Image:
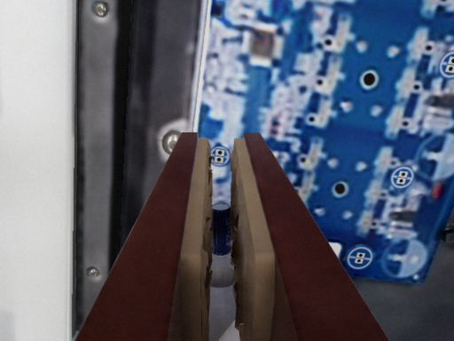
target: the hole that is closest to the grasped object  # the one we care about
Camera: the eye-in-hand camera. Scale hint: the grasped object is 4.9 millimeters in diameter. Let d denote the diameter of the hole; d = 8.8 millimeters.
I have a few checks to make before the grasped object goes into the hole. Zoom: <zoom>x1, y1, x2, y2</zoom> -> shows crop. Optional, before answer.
<zoom>140, 170, 290, 320</zoom>
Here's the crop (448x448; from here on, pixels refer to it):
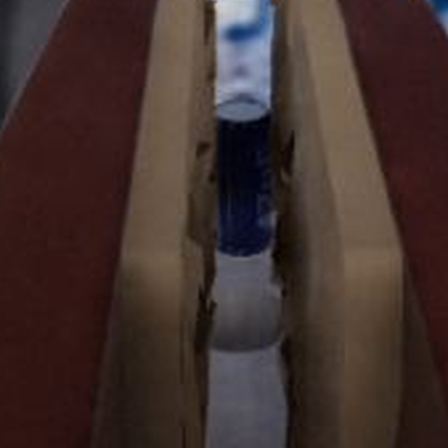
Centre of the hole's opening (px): (238, 318)
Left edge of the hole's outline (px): (184, 318)
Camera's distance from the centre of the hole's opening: 8.6 cm
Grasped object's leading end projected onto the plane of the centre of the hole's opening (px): (240, 351)
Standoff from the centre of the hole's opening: 9.6 mm
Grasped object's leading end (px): (241, 245)
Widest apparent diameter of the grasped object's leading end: 66 px
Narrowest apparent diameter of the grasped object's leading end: 34 px

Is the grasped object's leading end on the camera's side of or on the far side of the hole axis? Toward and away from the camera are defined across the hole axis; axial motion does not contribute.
Camera's side

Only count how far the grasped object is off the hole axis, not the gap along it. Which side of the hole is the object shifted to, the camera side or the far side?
The camera side, 4.3 mm.
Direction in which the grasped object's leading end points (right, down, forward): [0.00, 0.96, 0.28]
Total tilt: 2°
